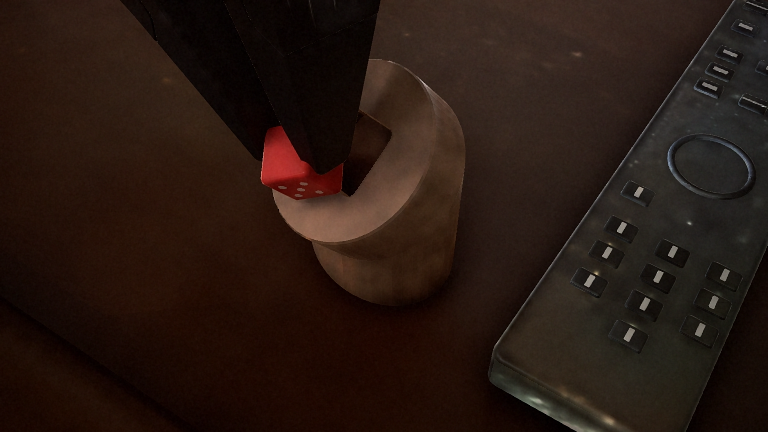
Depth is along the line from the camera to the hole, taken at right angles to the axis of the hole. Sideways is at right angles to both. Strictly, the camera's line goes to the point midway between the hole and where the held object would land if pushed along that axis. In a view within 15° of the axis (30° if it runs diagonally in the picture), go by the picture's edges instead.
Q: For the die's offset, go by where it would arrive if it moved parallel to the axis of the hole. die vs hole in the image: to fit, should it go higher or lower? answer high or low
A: high

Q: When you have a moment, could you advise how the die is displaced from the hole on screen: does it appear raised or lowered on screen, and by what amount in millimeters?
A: Lowered, 8 mm

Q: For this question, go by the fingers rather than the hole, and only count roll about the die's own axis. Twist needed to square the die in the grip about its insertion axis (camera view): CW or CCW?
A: CW

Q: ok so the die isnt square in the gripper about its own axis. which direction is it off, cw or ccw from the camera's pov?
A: ccw

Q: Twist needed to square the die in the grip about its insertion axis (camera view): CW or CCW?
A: CW

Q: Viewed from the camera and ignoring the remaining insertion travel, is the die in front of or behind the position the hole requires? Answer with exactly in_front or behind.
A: behind
